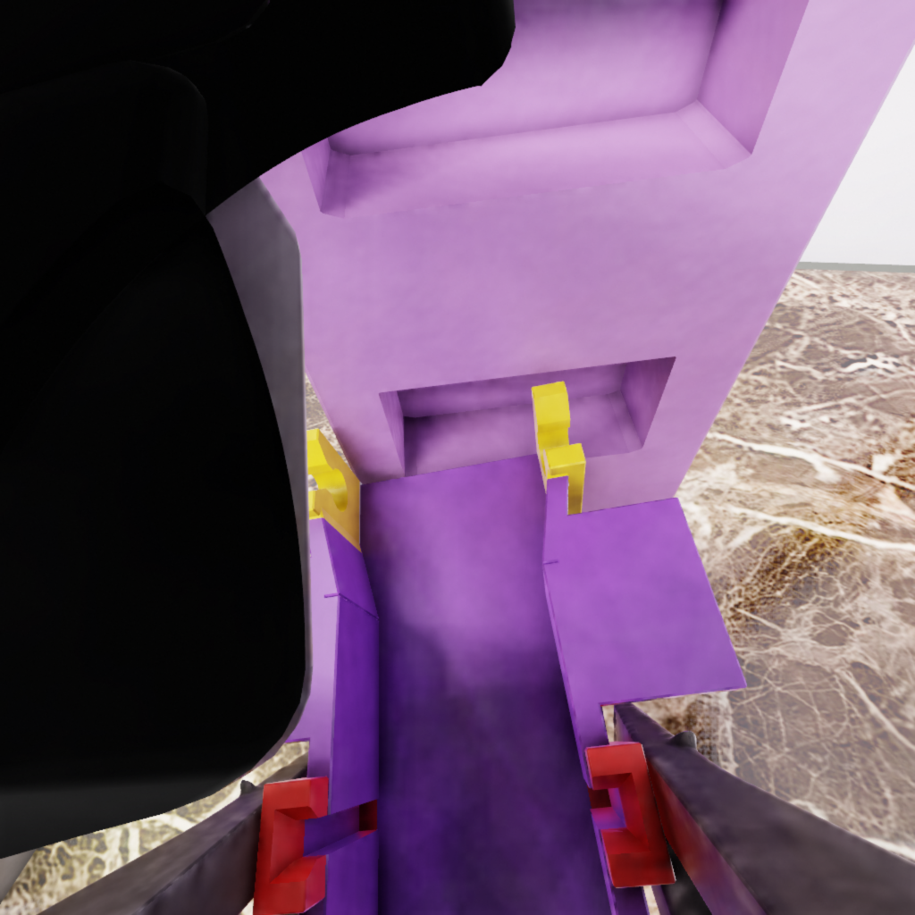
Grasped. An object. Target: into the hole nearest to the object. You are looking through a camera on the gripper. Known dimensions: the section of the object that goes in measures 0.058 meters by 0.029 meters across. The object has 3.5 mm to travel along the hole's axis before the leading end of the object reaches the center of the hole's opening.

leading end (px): (437, 443)
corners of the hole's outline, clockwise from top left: (378, 392), (676, 356), (641, 451), (405, 479)
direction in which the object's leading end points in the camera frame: [-0.10, -0.85, 0.51]
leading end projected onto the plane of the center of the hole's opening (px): (436, 431)

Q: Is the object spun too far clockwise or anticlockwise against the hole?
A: anticlockwise

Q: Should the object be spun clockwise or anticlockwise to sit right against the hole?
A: clockwise

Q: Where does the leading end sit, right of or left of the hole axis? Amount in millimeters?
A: left, 20.6 mm

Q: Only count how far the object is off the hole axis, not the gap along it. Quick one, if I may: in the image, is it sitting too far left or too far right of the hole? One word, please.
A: left

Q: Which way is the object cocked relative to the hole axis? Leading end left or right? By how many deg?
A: 0°

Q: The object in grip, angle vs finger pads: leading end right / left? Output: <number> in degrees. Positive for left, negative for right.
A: 1

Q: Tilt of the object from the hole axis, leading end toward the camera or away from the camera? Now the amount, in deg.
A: toward, 5°

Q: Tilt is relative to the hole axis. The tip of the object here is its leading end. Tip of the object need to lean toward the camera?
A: No

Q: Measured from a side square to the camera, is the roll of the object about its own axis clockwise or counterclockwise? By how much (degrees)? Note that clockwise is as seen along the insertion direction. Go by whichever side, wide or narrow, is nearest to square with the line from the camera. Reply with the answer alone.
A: counterclockwise, 10°
